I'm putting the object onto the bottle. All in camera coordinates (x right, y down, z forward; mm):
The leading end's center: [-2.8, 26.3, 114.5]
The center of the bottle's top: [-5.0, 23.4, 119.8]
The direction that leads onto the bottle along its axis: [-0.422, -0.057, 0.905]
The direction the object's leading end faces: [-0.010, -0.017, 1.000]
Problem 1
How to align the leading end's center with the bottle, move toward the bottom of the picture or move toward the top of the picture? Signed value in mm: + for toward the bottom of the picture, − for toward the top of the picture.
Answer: -2.6
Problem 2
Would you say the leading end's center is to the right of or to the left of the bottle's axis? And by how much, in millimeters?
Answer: left, 0.3 mm
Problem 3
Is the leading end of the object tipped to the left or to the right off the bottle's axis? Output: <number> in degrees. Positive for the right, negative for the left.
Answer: +24
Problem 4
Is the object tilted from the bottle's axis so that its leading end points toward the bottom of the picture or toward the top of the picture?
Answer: down
